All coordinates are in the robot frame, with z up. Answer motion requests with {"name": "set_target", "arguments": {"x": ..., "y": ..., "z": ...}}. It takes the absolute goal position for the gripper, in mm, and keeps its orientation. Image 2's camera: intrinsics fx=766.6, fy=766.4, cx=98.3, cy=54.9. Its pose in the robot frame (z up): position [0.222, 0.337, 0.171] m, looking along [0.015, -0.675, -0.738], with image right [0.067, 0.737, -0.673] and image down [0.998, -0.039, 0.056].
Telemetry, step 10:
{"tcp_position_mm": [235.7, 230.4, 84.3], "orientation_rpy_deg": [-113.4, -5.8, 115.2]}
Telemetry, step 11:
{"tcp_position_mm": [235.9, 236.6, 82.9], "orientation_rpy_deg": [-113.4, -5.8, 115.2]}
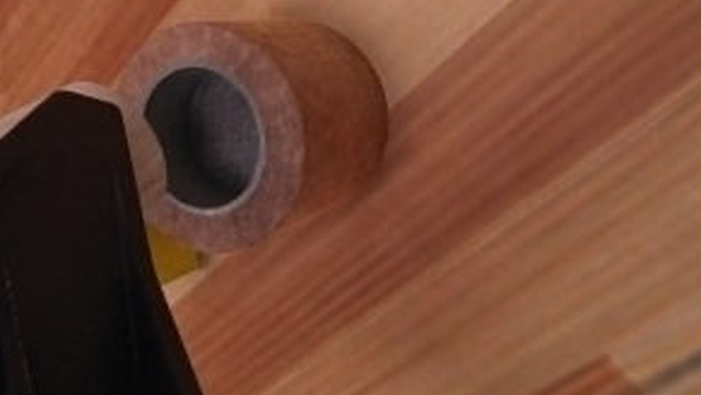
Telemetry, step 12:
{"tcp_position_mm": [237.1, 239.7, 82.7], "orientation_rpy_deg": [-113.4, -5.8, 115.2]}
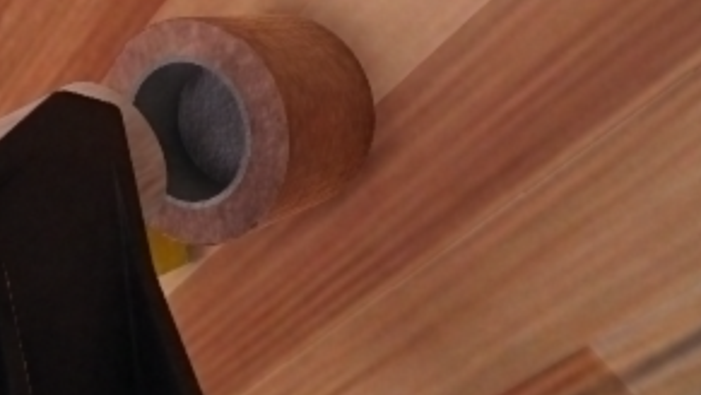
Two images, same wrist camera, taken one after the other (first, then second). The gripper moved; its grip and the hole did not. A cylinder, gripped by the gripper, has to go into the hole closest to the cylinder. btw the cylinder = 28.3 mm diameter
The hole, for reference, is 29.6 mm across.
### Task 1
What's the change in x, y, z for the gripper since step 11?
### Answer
[1.2, 3.1, -0.2]
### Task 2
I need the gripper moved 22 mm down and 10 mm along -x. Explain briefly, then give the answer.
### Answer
Now at [237.1, 239.7, 82.7]
Move by [-10.0, 0.0, -22.0]
x: 237.1 - 10.0 = 227.1
y: 239.7 + 0.0 = 239.7
z: 82.7 - 22.0 = 60.7
So: {"name": "set_target", "arguments": {"x": 227.1, "y": 239.7, "z": 60.7}}
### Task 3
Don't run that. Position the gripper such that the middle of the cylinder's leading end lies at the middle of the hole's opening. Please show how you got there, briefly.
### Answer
Now at [237.1, 239.7, 82.7]
Move by [-0.4, -3.6, -29.6]
x: 237.1 - 0.4 = 236.7
y: 239.7 - 3.6 = 236.1
z: 82.7 - 29.6 = 53.1
So: {"name": "set_target", "arguments": {"x": 236.7, "y": 236.1, "z": 53.1}}
